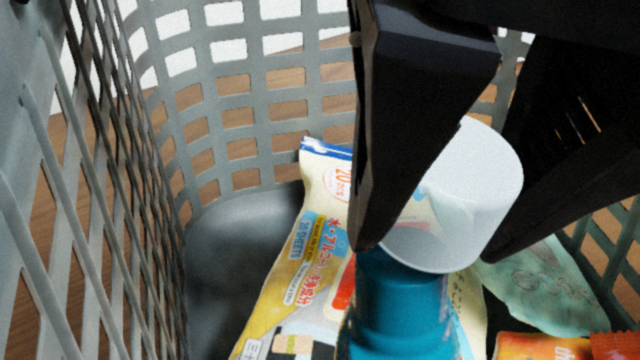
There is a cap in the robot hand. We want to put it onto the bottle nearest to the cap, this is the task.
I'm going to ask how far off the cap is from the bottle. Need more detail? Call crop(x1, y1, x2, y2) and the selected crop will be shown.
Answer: crop(290, 90, 550, 350)
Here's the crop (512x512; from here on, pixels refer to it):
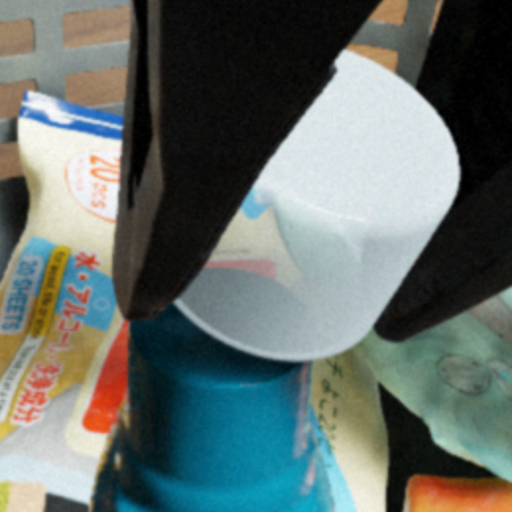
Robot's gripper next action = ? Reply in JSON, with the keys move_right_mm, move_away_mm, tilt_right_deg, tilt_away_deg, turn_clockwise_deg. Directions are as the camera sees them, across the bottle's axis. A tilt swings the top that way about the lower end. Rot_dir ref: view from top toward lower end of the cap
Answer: {"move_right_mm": -5.1, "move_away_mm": -1.0, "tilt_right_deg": -16, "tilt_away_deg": 9, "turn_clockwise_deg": 0}
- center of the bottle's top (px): (221, 318)
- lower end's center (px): (262, 265)
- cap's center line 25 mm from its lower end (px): (329, 134)
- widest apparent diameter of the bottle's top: 186 px
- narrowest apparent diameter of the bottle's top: 119 px
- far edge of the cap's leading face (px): (271, 183)
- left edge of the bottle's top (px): (129, 311)
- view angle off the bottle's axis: 50°
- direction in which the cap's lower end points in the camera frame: [-0.23, 0.68, 0.69]
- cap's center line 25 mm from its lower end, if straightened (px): (274, 107)
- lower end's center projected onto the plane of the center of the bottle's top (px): (259, 316)
